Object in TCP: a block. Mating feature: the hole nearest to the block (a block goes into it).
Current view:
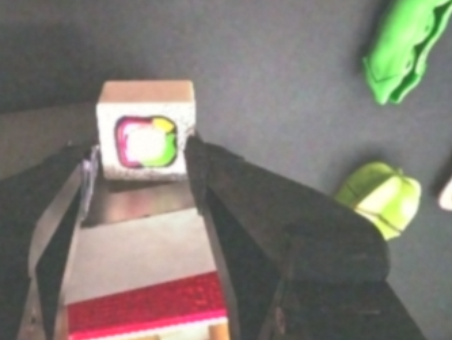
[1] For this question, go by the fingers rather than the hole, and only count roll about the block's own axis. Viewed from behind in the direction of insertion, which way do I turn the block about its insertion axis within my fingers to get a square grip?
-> Anticlockwise
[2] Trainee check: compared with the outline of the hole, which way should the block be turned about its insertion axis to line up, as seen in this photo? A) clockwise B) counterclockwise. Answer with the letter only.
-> B
